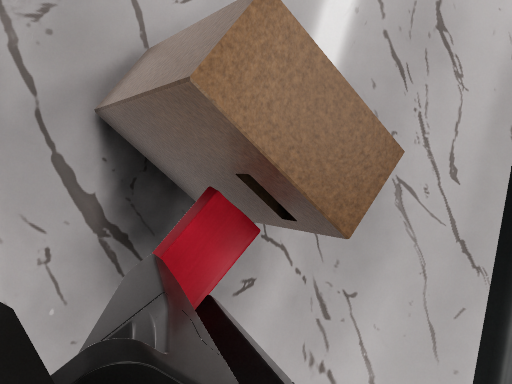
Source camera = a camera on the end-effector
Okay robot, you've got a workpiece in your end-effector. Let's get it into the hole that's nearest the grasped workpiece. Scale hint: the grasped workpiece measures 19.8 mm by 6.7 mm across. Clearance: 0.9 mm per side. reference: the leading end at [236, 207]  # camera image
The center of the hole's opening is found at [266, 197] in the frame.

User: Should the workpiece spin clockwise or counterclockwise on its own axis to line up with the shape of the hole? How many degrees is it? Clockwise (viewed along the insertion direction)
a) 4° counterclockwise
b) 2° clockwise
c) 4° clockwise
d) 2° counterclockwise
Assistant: a
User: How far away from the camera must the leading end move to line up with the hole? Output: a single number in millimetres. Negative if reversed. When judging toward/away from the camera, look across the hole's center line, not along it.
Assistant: -4.5
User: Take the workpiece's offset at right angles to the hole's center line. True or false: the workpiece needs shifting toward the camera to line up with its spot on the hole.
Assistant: True
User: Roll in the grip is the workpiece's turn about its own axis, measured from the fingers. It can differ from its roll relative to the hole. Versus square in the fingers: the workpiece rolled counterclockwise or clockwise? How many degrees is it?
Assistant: Counterclockwise, 2°
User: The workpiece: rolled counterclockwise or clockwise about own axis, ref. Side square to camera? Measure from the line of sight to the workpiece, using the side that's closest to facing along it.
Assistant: Clockwise
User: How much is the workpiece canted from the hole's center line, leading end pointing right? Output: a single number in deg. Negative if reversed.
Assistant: +4
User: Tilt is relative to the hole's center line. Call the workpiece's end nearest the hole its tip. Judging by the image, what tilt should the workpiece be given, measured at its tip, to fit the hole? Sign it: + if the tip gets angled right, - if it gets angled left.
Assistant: -4°
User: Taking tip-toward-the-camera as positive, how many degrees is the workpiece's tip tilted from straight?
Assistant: 10 degrees
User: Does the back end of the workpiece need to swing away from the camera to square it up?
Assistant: No
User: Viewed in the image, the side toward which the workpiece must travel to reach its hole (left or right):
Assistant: Right
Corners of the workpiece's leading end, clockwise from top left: [209, 184], [218, 189], [262, 230], [252, 223]
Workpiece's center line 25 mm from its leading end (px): [180, 274]
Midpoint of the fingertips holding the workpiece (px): [179, 287]
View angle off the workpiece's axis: 85°
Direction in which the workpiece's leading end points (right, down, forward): [0.63, -0.76, 0.12]
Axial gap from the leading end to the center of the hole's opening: 6.5 mm
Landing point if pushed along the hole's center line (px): [248, 190]
